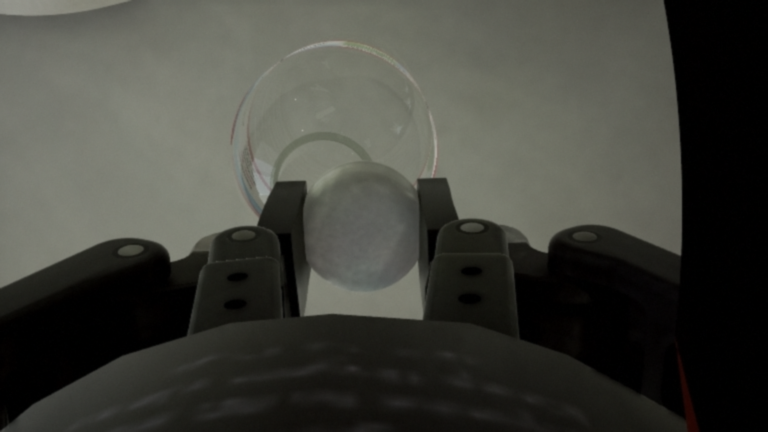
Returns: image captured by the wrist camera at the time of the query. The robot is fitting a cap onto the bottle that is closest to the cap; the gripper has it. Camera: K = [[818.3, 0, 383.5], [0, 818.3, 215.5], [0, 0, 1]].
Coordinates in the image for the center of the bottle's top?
(321, 195)
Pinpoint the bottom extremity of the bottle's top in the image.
(322, 240)
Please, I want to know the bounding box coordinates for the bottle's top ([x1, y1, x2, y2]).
[275, 150, 367, 239]
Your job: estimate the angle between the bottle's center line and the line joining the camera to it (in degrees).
14°
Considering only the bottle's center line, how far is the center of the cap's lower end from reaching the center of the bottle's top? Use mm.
Hard to tell when looking along the axis: roughly 4 to 25 mm. A side view would help.
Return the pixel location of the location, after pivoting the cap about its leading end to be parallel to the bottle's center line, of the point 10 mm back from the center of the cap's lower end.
(362, 232)
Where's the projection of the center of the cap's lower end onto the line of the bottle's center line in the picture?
(318, 208)
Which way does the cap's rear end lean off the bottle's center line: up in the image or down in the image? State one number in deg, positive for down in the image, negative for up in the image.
1
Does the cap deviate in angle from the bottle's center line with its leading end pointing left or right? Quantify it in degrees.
0°
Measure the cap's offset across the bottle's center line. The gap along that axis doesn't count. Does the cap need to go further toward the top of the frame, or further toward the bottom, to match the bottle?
Further toward the top
